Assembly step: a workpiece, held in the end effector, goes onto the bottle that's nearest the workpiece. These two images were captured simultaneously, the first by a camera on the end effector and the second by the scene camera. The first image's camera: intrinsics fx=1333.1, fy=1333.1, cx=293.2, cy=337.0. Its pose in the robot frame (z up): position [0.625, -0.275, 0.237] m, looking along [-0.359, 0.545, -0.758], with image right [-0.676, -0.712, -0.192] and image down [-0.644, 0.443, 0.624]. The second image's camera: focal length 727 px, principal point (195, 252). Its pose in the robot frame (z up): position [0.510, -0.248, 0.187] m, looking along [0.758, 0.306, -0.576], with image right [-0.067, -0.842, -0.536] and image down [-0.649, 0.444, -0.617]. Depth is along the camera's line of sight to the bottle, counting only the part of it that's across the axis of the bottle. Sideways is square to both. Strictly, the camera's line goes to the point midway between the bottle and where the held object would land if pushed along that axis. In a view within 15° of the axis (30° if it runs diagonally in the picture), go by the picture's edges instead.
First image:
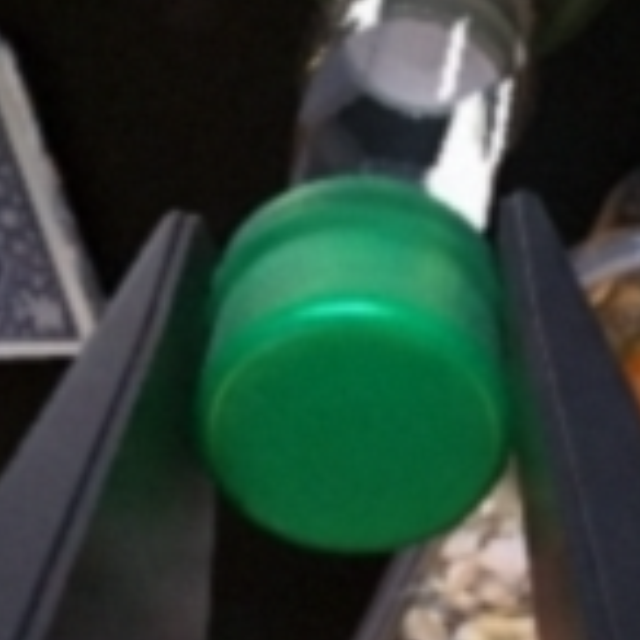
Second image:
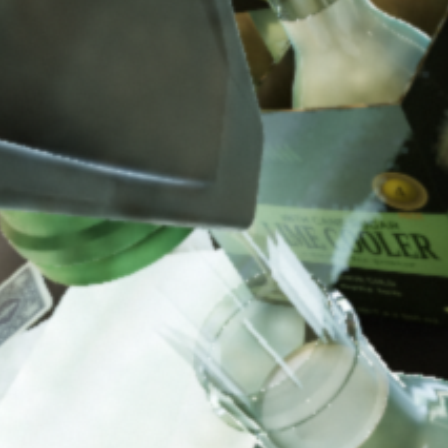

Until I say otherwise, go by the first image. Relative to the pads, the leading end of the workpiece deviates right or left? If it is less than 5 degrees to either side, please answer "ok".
ok

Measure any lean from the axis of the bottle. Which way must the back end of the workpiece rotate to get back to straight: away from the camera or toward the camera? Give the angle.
Away from the camera, 7°

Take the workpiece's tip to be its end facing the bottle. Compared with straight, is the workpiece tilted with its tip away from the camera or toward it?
It's tilted with its tip away from the camera.

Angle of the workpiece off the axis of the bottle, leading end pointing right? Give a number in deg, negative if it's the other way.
-6

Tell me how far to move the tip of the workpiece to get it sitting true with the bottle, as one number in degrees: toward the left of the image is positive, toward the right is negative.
-6°

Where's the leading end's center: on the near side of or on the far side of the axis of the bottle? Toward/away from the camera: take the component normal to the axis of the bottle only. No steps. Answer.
Far side

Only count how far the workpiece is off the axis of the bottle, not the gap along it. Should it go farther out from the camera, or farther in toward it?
Farther in toward the camera, 2.3 mm.
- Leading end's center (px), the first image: (359, 303)
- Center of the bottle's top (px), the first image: (391, 174)
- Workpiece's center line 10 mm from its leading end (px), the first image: (355, 368)
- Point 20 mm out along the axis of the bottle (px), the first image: (359, 298)
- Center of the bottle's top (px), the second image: (213, 279)
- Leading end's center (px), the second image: (124, 206)
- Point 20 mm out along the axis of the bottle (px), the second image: (126, 180)
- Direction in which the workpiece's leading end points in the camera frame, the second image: [0.40, 0.67, 0.63]
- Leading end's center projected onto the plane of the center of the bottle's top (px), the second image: (203, 292)
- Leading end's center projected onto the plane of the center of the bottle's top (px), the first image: (386, 194)

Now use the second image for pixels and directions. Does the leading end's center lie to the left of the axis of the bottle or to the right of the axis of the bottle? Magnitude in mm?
Left, 2.3 mm

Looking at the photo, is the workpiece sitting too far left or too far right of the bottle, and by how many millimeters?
Too far left, 2.3 mm
